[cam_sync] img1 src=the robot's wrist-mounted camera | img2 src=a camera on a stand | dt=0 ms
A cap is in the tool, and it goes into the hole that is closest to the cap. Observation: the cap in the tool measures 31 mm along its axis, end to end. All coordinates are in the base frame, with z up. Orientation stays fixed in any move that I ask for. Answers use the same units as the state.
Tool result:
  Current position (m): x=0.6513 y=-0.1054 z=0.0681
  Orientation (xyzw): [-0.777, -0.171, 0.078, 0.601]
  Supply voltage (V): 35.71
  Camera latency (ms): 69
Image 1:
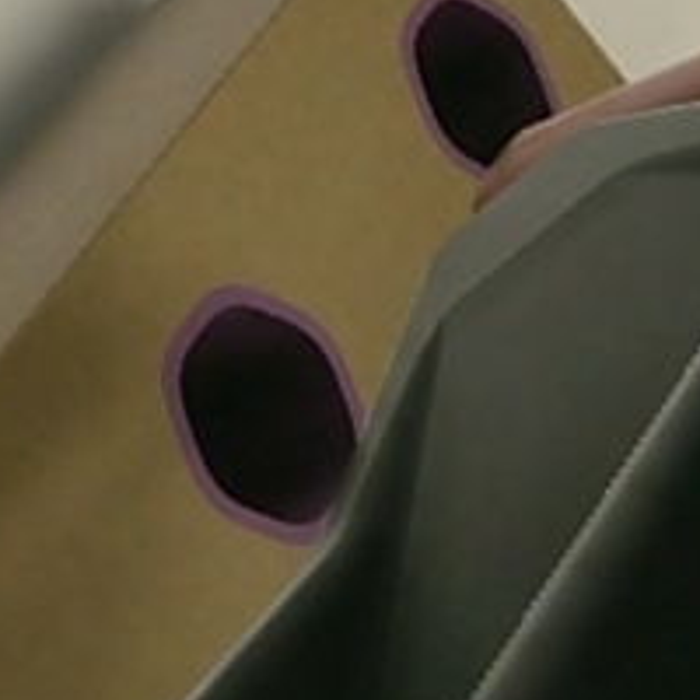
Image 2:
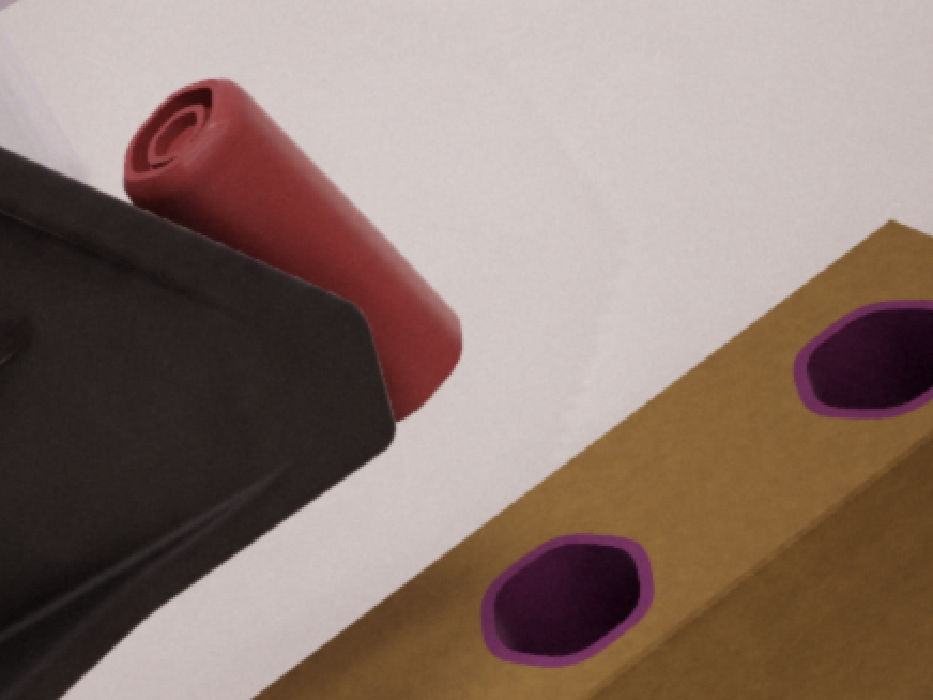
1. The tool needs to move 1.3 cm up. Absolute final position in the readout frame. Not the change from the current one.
x=0.6513 y=-0.1054 z=0.0811

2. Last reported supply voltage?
35.71 V

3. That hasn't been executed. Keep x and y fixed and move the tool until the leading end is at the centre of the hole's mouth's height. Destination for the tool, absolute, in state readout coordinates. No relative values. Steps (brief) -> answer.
Now at x=0.6513 y=-0.1054 z=0.0681
Move by x=0.0000 y=0.0000 z=-0.0292
x: 0.6513 + 0.0000 = 0.6513
y: -0.1054 + 0.0000 = -0.1054
z: 0.0681 - 0.0292 = 0.0389
So: x=0.6513 y=-0.1054 z=0.0389
